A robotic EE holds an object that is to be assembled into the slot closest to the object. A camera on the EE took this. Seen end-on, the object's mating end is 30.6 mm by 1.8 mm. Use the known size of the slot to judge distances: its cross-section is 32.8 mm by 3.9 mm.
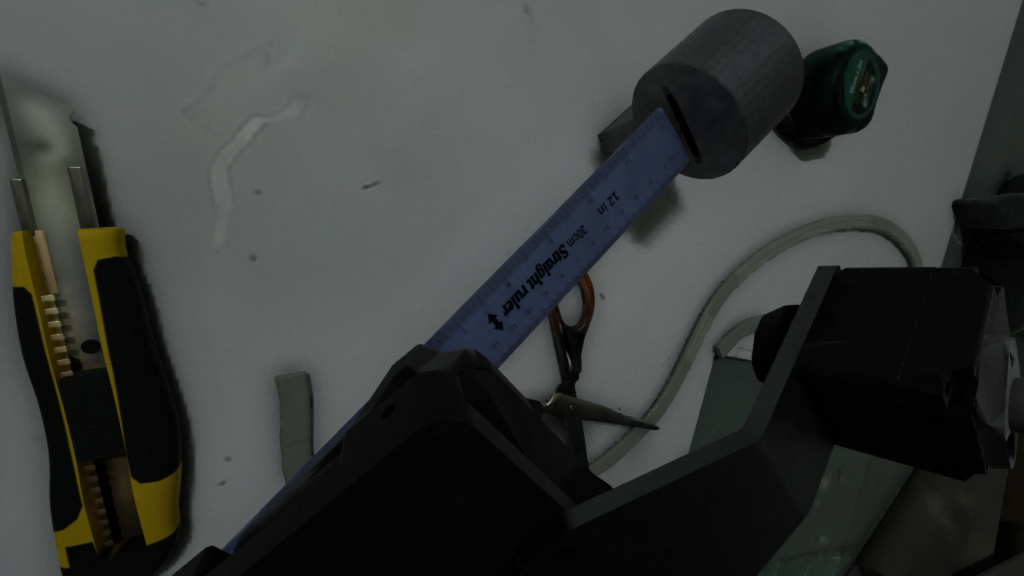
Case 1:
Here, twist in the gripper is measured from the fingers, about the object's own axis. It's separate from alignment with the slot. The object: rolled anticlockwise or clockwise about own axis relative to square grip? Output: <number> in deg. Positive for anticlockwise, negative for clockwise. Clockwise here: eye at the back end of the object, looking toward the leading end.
1

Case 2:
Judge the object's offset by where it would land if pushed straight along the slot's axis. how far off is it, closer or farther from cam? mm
farther, 1.5 mm

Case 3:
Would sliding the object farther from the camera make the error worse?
Yes

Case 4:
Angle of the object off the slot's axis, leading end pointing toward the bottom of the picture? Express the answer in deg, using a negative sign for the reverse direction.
-2

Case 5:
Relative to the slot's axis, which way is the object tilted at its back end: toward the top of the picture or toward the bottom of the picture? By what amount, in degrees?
2 deg down

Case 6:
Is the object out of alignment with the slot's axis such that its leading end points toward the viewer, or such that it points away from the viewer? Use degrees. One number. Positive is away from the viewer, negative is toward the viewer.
-2
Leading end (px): (676, 133)
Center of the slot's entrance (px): (683, 126)
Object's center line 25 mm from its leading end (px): (642, 169)
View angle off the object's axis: 51 deg
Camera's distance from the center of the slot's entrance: 22.4 cm
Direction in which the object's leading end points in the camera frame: [0.68, -0.71, 0.19]

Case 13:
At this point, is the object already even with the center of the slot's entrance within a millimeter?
No
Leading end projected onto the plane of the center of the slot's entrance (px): (682, 128)
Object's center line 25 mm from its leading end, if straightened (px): (641, 166)
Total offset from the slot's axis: 1.5 mm
